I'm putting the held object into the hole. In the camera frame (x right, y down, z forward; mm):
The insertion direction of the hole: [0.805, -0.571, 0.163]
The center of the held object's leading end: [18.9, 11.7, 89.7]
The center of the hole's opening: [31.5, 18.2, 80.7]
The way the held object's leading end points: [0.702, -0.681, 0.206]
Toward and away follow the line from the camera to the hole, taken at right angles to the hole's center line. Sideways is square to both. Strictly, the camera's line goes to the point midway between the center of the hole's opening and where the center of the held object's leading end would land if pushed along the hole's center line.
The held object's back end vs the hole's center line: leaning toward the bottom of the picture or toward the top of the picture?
down

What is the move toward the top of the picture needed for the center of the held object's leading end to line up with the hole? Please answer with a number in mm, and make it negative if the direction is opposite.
-15.0

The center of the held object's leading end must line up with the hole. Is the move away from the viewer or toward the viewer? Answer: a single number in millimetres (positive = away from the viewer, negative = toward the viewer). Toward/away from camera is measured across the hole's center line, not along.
-5.6
